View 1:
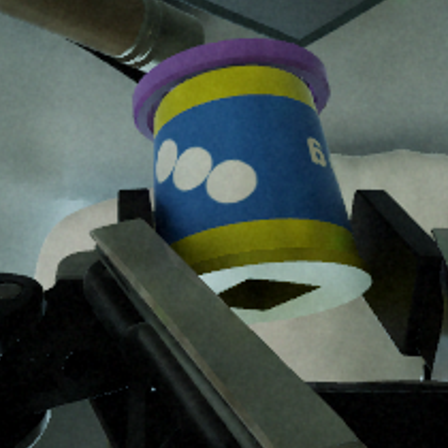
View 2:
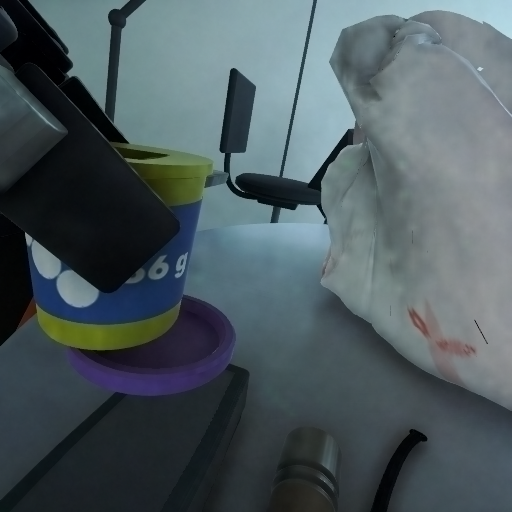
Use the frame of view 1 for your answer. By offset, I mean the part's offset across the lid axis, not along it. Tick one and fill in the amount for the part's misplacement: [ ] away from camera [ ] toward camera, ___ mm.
Toward camera, 13 mm

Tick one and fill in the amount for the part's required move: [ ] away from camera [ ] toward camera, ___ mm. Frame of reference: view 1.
Away from camera, 13 mm

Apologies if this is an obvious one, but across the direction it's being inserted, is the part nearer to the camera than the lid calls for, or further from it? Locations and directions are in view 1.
nearer

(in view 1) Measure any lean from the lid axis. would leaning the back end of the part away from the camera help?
yes

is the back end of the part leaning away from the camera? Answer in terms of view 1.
no

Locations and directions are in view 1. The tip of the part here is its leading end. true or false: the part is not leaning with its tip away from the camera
false
